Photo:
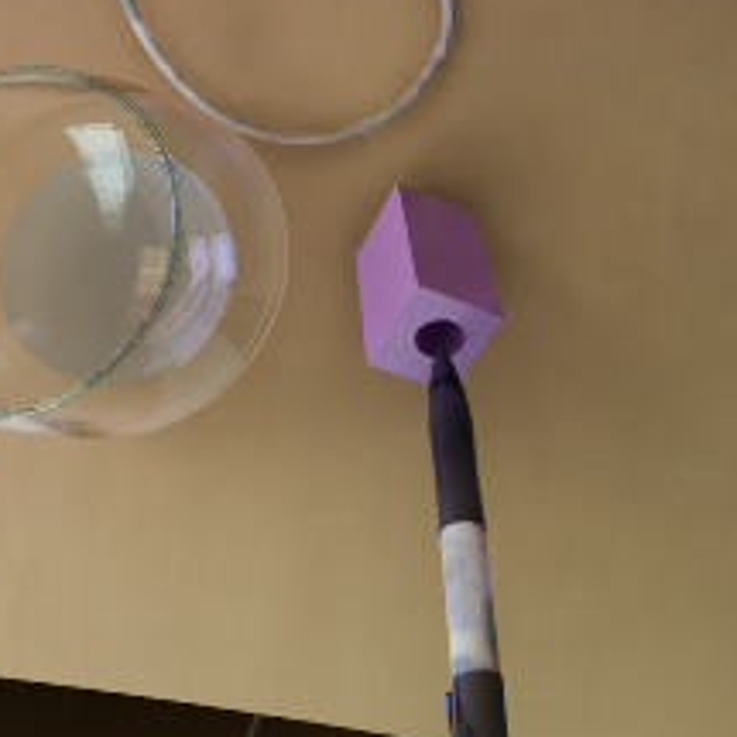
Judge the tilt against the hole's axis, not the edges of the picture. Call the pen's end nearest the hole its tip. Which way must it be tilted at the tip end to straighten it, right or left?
left

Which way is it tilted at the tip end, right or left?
right

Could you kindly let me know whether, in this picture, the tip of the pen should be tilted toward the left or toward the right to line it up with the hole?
The tip should be tilted toward the left.

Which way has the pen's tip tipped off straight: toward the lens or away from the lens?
Toward the lens, by 11°.
